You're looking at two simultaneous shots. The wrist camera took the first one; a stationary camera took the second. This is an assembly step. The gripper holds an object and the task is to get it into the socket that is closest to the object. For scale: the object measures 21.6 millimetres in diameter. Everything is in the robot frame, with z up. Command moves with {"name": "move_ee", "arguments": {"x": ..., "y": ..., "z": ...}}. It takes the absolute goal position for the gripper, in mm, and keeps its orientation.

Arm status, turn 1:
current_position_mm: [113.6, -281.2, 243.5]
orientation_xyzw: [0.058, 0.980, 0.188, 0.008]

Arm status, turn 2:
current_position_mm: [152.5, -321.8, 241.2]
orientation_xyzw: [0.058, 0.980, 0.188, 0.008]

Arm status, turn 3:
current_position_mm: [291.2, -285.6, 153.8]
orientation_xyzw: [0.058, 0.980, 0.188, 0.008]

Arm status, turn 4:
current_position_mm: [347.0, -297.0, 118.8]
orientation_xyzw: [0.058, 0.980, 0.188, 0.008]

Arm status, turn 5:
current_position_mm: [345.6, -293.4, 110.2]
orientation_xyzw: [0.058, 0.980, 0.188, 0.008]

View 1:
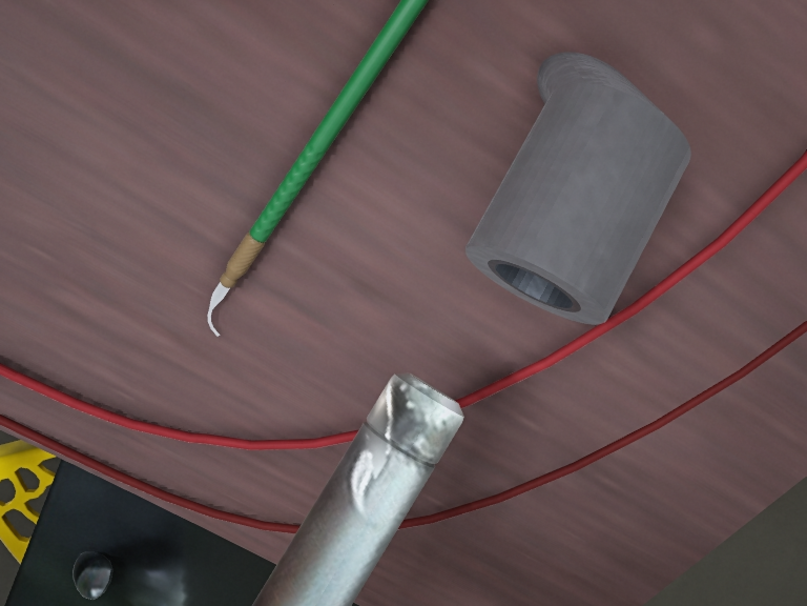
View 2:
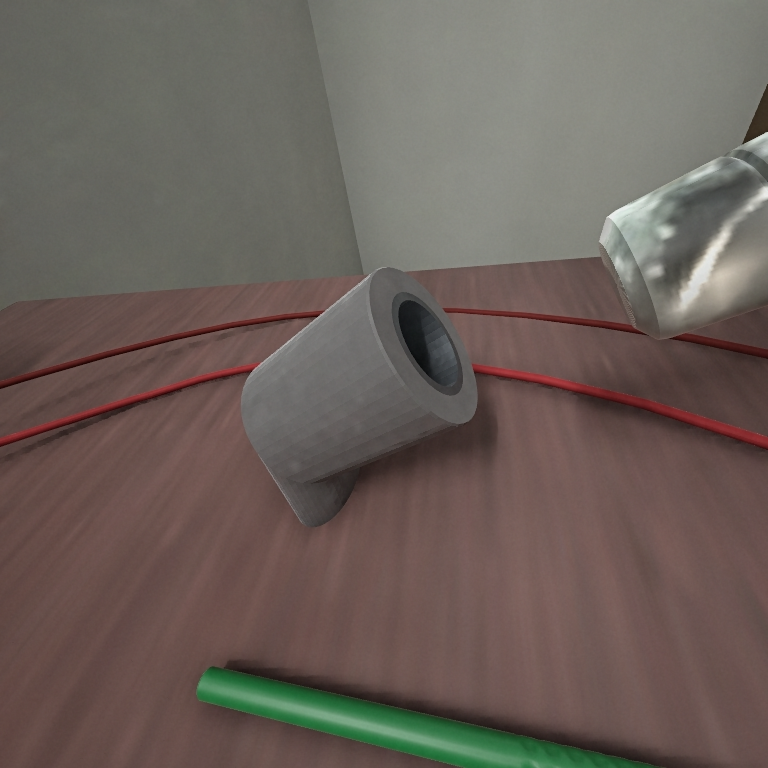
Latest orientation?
[0.058, 0.980, 0.188, 0.008]
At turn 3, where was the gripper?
[291.2, -285.6, 153.8]
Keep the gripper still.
{"name": "move_ee", "arguments": {"x": 345.6, "y": -293.4, "z": 110.2}}
